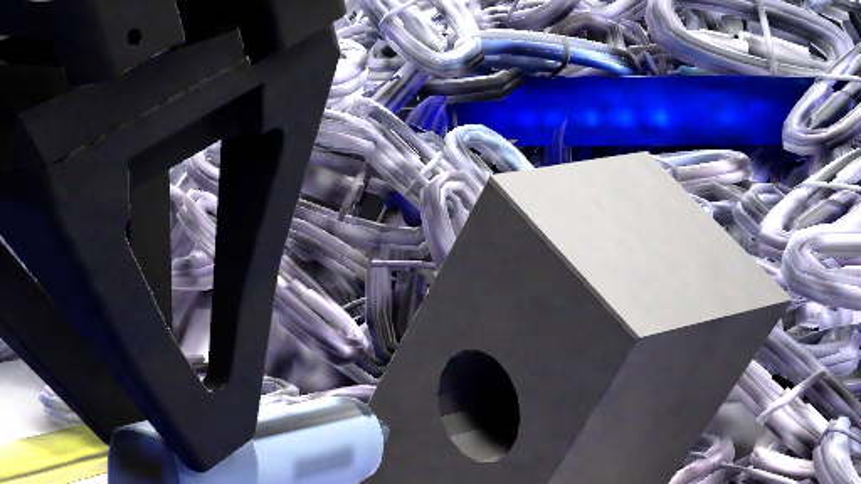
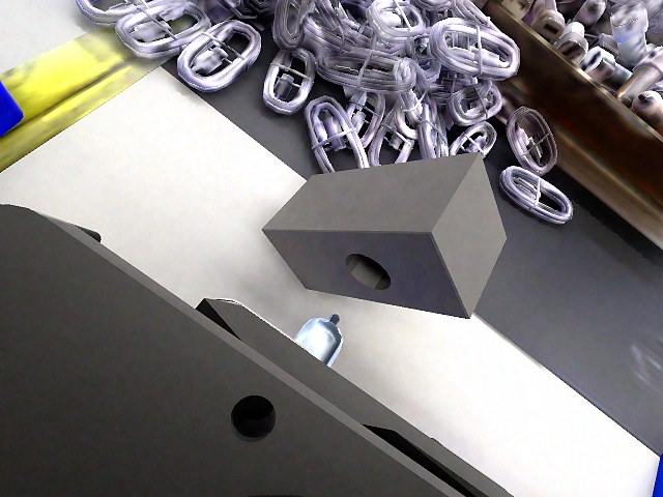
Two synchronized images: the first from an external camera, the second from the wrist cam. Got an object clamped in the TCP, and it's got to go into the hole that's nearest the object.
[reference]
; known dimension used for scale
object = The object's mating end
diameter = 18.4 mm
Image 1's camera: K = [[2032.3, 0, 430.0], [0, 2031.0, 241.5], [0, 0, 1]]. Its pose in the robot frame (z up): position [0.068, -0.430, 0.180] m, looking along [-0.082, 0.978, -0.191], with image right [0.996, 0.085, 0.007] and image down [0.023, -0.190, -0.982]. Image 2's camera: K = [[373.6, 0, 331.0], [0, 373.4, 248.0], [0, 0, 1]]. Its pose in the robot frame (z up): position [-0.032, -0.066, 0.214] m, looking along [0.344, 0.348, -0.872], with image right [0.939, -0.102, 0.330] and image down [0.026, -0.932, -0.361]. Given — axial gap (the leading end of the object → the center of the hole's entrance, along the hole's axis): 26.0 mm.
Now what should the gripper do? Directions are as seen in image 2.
It's lined up and straight, so guide it straight in.
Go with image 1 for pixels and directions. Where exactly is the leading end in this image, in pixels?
(386, 430)
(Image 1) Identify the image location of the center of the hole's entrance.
(478, 406)
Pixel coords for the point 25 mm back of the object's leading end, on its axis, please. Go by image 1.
(292, 453)
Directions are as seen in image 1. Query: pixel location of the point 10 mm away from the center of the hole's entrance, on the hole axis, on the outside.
(444, 414)
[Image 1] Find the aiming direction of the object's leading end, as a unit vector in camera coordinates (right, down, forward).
[0.71, -0.12, 0.70]
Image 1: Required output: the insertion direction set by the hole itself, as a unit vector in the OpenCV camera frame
[0.72, -0.13, 0.69]
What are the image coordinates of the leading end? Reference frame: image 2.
(336, 315)
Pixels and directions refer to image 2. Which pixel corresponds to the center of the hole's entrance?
(367, 272)
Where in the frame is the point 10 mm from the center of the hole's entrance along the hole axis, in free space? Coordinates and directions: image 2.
(356, 288)
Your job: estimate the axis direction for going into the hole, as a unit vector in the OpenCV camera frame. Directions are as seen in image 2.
[0.54, -0.69, 0.49]
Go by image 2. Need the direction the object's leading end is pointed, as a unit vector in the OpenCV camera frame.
[0.52, -0.69, 0.50]
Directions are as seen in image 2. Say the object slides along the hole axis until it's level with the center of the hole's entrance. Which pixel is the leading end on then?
(366, 271)
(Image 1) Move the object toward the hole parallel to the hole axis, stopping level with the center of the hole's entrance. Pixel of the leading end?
(476, 406)
